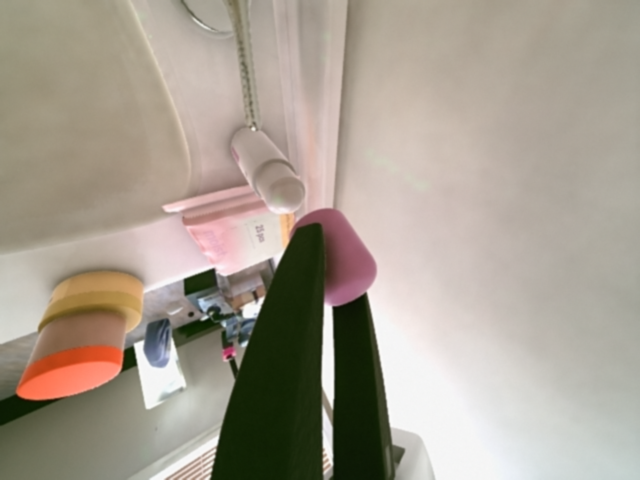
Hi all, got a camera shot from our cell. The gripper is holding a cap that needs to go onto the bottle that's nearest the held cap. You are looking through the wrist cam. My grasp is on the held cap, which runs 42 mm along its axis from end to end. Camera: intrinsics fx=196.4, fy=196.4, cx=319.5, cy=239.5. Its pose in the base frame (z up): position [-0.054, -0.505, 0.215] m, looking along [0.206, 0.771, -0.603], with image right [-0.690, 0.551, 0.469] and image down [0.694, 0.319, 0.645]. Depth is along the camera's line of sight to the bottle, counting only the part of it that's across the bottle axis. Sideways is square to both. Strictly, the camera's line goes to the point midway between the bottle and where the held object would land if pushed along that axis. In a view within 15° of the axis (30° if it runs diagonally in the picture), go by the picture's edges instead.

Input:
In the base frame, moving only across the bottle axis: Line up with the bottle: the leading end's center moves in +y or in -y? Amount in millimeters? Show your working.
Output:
Move right ≈ -3.1 mm, along [-0.97, 0.25, 0.00]
Move away from the camera ≈ -2.2 mm, along [0.25, 0.97, 0.00]
y: -3.1 × 0.25 + -2.2 × 0.97 = -2.9 mm
Answer: -y, 2.9 mm
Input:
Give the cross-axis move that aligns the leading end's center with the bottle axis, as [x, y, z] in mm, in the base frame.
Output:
[2.4, -2.9, 0.0]
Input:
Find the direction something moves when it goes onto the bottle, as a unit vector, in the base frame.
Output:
[0.00, 0.00, -1.00]
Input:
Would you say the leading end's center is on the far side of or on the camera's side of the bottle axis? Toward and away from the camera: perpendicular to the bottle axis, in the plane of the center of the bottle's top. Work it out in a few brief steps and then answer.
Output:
Leading end at [318, 232], bottle at [292, 205]
Gap along the axis ≈ 31.5 mm
Pushed straight on, it lands at [297, 204]
Its miss has a component of 2.4 px away from the camera
Scale that way ≈ 1.13 px/mm
Offset = 2.4 / 1.13 = 2.1 mm
Answer: Far side
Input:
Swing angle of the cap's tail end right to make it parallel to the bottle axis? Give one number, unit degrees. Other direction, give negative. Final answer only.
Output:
+7
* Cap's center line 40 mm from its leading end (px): [349, 290]
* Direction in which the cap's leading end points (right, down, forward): [-0.37, -0.70, 0.61]
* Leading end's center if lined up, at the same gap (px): [313, 234]
